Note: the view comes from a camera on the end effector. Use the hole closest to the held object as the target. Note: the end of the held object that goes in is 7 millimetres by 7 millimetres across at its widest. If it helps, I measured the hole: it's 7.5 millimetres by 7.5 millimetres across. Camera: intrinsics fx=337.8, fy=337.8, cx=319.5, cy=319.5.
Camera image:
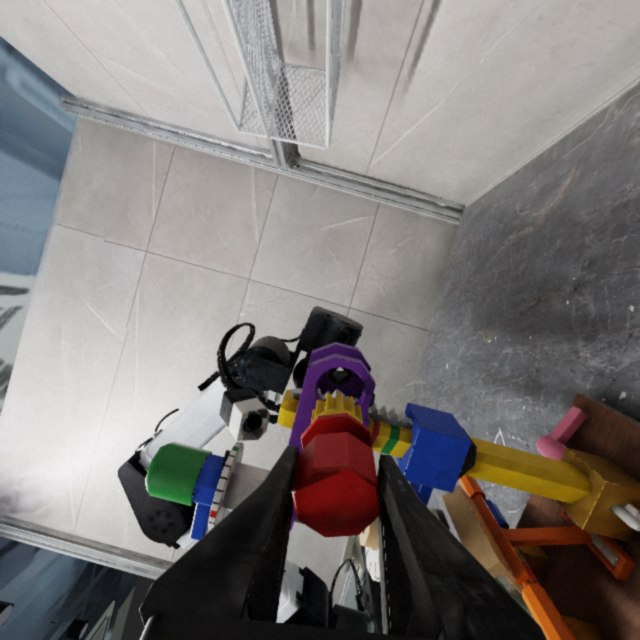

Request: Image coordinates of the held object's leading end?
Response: (337, 393)
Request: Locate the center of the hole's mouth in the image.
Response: (339, 374)
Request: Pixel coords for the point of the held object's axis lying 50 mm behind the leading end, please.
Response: (336, 446)
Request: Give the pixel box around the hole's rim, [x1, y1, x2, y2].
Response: [331, 366, 348, 382]
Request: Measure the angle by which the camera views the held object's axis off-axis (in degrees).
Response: 28.6°
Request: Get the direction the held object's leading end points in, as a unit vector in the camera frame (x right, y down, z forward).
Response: [0.05, -0.28, 0.96]
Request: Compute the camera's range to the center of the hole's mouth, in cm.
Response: 22.9 cm
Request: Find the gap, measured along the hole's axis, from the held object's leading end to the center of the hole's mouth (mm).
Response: 22.0 mm
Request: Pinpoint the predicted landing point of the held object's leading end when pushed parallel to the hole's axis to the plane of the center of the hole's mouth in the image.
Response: (337, 380)
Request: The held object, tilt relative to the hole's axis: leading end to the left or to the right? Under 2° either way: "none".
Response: none
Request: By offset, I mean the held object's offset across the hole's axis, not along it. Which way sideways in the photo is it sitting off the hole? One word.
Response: left
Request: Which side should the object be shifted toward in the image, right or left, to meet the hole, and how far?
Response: Right, 1.8 mm
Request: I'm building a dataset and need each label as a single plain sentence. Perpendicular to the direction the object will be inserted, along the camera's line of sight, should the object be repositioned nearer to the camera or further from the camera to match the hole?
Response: It should be repositioned nearer to the camera.
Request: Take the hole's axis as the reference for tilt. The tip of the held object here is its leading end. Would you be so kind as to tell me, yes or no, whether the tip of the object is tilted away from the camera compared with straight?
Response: No
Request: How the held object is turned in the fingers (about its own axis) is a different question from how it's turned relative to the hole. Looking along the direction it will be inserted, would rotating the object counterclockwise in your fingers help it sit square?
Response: Yes
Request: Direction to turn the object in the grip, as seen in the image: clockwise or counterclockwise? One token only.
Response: counterclockwise
